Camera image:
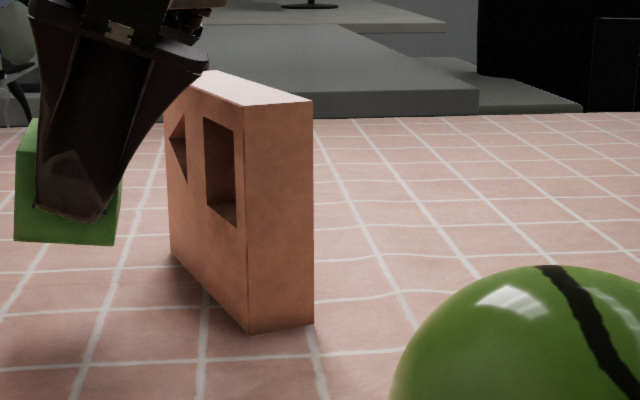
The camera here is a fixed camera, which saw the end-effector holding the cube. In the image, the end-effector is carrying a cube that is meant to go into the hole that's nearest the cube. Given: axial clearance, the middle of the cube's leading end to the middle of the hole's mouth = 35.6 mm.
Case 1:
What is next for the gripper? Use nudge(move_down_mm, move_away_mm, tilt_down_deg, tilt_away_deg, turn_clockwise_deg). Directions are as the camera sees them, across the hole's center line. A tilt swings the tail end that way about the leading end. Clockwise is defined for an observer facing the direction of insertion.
nudge(-1.3, -8.0, 12, -13, -11)
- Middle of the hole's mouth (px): (219, 170)
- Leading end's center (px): (120, 184)
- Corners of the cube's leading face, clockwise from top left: (126, 125), (120, 207), (113, 247), (120, 159)
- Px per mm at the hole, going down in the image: 2.7
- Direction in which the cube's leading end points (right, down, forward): [0.98, 0.09, 0.20]
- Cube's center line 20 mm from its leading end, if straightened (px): (64, 190)
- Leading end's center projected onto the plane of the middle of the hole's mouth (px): (213, 174)
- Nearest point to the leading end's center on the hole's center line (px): (124, 180)
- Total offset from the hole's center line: 8.2 mm
